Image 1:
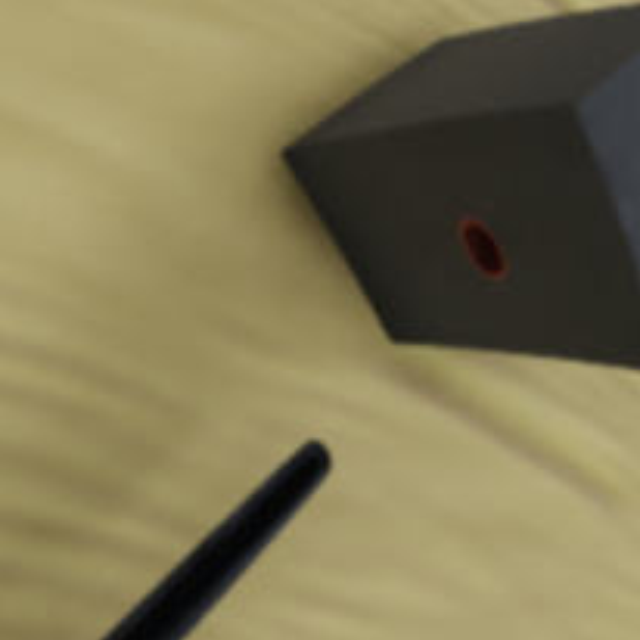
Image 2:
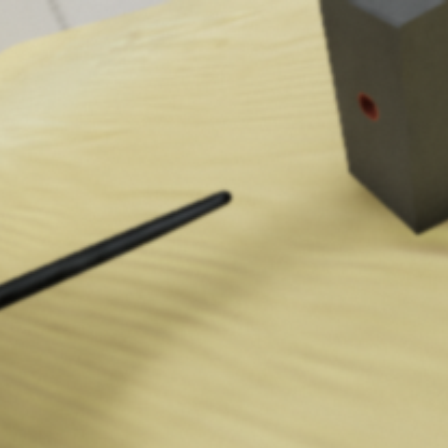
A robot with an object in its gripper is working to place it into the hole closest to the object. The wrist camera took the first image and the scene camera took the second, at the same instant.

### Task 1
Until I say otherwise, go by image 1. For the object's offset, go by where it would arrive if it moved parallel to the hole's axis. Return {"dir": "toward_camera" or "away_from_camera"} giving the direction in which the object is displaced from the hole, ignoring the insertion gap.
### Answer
{"dir": "away_from_camera"}
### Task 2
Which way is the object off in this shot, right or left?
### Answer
It's off to the right.
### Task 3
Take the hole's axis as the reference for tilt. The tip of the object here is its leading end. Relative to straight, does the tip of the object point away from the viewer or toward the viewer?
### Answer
away
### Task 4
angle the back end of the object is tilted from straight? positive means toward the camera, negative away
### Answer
+4°
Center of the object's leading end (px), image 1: (325, 450)
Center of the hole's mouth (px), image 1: (482, 249)
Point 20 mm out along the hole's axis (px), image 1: (390, 339)
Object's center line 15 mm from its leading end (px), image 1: (235, 541)
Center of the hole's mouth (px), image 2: (368, 106)
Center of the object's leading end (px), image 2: (230, 194)
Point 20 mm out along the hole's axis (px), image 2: (283, 151)
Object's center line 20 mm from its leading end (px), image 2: (145, 232)
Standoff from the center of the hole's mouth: 34.5 mm
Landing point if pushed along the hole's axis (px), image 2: (378, 117)
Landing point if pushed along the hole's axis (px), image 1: (492, 279)
